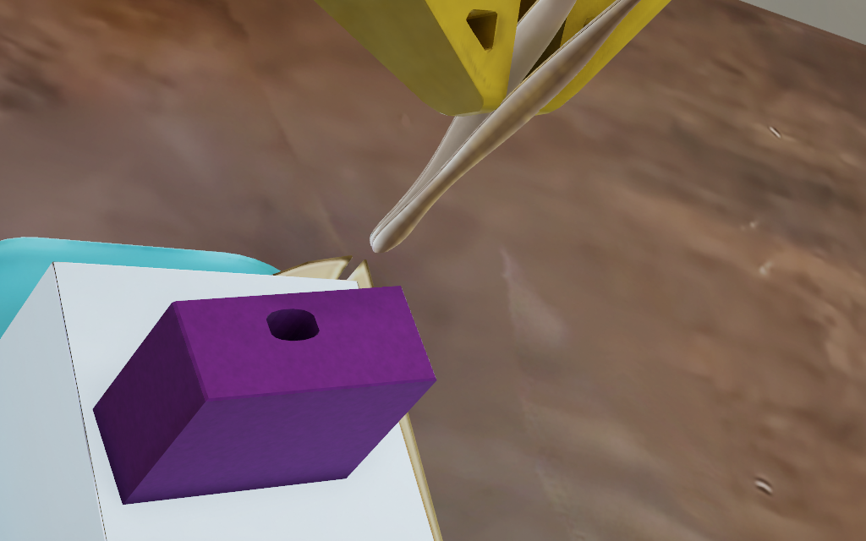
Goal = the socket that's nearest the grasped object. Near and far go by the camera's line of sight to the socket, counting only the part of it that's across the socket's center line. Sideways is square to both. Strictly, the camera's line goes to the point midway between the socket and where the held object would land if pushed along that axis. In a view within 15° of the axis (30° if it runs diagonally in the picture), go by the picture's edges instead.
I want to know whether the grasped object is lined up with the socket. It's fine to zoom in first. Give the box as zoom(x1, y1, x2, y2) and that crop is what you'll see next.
zoom(230, 100, 490, 360)
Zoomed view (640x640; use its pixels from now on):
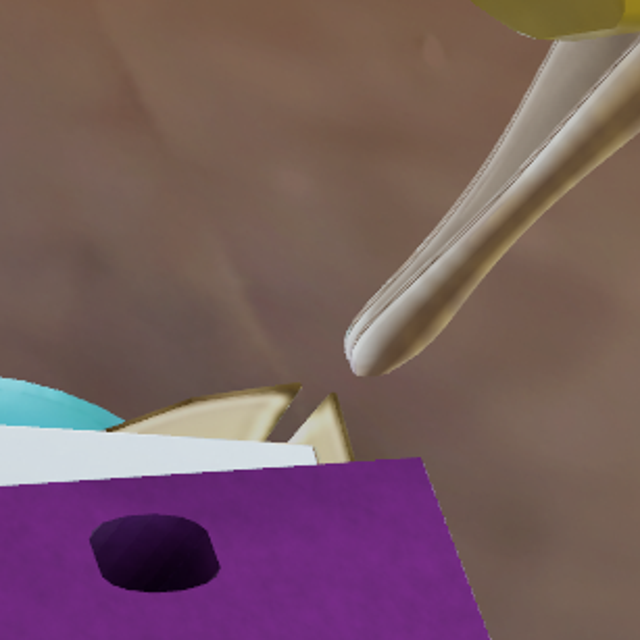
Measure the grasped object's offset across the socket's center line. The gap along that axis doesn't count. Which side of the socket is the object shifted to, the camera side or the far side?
The far side, 2.6 mm.
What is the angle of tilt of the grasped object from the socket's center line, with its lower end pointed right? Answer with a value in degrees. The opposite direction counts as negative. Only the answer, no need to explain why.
-1
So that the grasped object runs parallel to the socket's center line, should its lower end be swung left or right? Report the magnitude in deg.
Right, 1 degree
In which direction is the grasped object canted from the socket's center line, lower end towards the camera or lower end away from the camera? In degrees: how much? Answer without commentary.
Towards, 1 degree
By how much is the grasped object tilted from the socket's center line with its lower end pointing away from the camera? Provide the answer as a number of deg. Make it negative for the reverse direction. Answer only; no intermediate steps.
-1
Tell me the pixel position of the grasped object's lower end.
(366, 361)
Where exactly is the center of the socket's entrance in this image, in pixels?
(154, 553)
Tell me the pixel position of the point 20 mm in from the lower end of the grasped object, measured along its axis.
(508, 196)
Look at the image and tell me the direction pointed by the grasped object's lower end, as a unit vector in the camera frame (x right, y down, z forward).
[-0.47, 0.52, 0.71]
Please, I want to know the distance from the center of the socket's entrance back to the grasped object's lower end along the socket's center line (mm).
25.5 mm
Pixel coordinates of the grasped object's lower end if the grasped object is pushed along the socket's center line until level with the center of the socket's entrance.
(204, 556)
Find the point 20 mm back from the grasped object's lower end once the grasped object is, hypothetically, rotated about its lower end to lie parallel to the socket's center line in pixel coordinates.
(503, 196)
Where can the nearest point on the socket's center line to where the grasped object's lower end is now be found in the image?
(315, 357)
